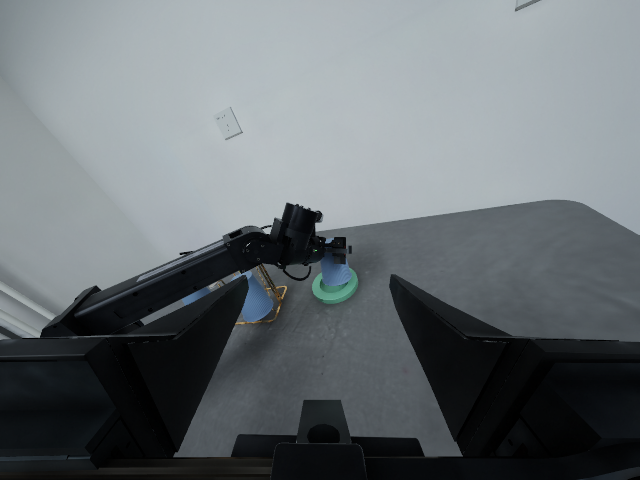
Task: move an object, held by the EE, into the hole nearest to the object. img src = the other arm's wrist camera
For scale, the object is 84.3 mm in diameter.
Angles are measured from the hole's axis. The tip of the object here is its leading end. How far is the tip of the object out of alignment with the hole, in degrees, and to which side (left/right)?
7 degrees, left
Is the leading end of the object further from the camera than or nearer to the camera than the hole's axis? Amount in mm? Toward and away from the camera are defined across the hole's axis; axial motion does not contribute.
Unclear from this view: probably between 22 mm nearer and 4 mm nearer. I'd look again from closer, or from another side.
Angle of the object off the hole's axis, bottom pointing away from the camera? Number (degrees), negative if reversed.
-9
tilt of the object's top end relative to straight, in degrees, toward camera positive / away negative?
-9°
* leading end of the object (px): (336,277)
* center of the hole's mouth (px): (333,281)
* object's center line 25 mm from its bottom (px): (335,269)
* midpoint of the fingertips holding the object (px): (333,250)
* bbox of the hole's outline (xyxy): [319, 270, 348, 293]
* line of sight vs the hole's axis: 49°
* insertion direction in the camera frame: [0.31, 0.82, 0.48]
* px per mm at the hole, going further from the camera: 0.2
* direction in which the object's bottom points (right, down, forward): [0.22, 0.92, 0.33]
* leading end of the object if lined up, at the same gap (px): (332,277)
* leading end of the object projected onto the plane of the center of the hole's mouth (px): (338,281)
